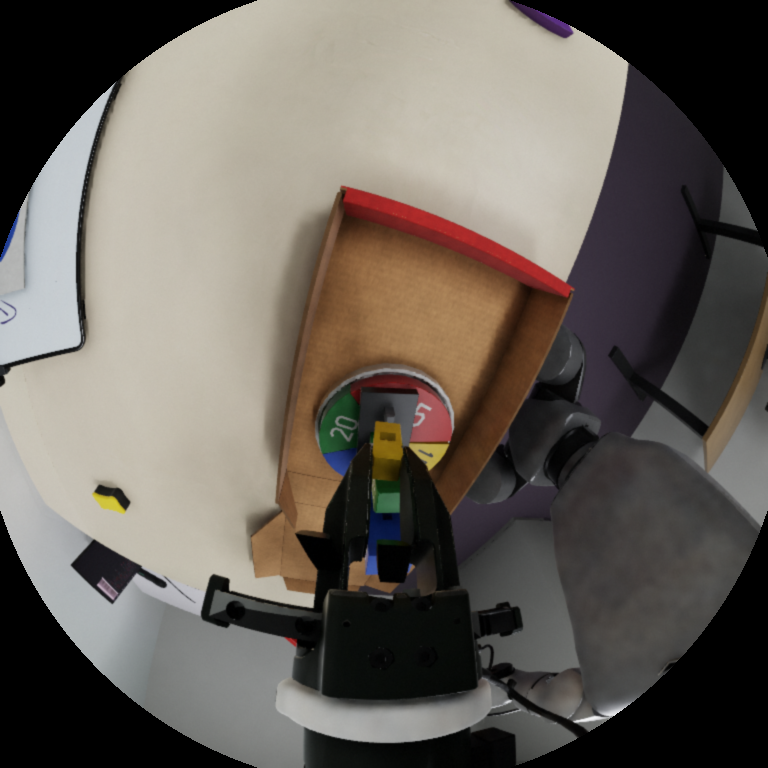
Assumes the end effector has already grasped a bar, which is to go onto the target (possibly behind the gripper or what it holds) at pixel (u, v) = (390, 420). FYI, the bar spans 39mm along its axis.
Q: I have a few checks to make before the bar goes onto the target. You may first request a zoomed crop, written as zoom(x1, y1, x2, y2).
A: zoom(330, 380, 440, 490)
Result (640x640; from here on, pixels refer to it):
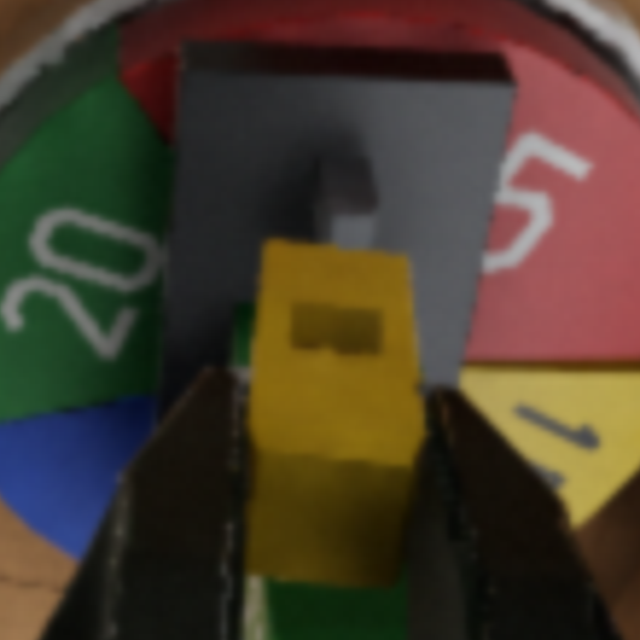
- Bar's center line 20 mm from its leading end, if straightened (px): (351, 444)
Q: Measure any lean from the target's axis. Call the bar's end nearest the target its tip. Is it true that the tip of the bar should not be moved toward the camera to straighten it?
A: No
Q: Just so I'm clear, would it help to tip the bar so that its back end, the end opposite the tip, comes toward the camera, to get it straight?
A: No
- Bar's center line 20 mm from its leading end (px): (327, 407)
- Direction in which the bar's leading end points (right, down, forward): [0.01, -0.26, 0.96]
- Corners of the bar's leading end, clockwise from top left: (265, 237), (407, 254), (387, 379), (250, 363)
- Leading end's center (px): (327, 310)
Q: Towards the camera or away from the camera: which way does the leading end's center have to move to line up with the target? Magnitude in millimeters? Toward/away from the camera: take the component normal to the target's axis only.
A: 8.6 mm away
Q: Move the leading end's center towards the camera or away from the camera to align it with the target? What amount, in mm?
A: 8.6 mm away
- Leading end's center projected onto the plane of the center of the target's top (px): (304, 179)
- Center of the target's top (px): (351, 234)
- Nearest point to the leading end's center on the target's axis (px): (379, 367)
